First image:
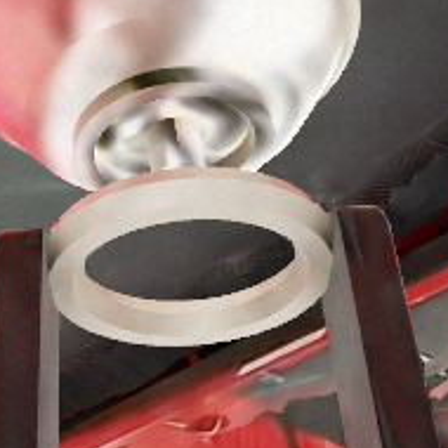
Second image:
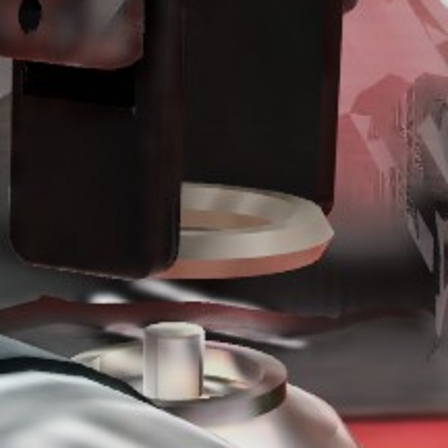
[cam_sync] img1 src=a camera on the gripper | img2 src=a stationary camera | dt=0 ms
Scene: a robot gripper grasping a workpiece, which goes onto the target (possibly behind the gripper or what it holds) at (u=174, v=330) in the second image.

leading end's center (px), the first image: (188, 246)
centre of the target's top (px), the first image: (180, 180)
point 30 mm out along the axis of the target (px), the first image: (213, 374)
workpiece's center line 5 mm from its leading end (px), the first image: (191, 278)
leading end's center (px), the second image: (175, 249)
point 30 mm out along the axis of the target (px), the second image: (174, 109)
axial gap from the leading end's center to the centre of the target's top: 11 mm
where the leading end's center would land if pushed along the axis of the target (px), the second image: (174, 330)
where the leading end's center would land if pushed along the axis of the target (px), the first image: (177, 180)
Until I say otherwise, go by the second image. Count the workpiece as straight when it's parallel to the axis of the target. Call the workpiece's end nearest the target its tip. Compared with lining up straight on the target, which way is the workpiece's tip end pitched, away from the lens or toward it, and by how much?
Toward the lens, 4.2°
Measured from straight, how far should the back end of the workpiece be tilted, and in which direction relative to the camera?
4.2°, toward the camera
